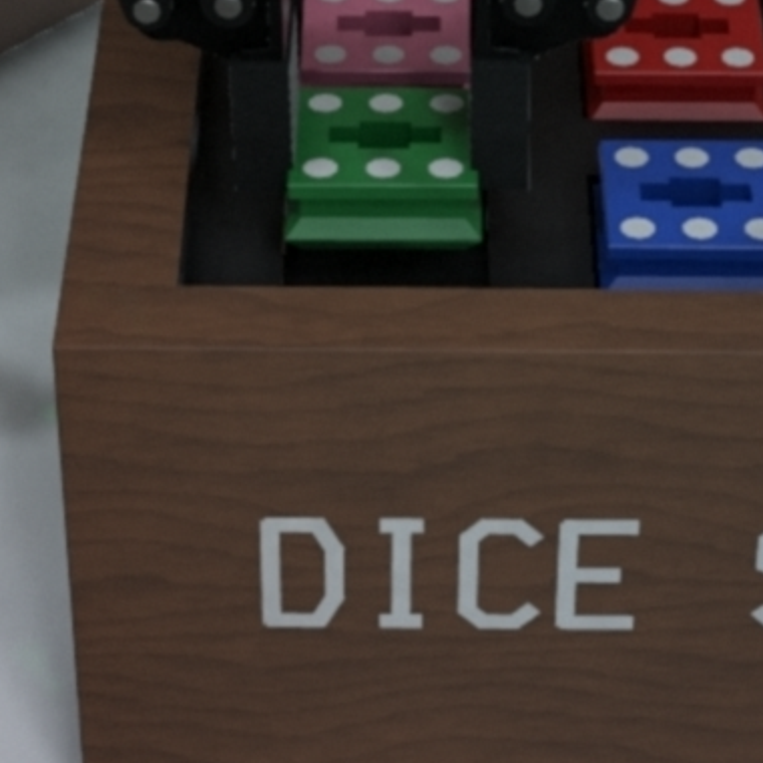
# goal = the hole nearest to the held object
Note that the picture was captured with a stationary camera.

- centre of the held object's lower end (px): (385, 203)
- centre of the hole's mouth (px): (385, 232)
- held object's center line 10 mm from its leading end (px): (384, 141)
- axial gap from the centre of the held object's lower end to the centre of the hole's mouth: 0.41 cm
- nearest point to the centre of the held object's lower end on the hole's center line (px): (386, 207)
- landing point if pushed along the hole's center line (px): (385, 228)

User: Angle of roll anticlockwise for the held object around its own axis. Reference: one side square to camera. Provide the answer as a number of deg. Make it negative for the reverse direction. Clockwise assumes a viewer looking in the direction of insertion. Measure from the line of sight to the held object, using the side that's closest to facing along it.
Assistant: -2

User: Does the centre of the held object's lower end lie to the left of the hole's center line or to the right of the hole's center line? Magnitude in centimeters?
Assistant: left, 0.01 cm

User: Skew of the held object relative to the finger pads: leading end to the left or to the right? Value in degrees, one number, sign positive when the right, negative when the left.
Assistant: 0

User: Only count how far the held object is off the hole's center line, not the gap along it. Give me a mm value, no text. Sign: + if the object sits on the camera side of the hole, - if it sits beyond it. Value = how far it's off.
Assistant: -0.9

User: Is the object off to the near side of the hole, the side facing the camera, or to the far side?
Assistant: far

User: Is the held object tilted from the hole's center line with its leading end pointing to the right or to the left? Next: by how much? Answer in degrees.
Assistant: right, 1 degree

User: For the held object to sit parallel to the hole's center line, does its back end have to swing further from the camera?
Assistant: no

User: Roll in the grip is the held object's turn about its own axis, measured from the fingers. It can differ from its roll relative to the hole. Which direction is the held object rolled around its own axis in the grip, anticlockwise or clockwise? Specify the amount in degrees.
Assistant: 0 degrees
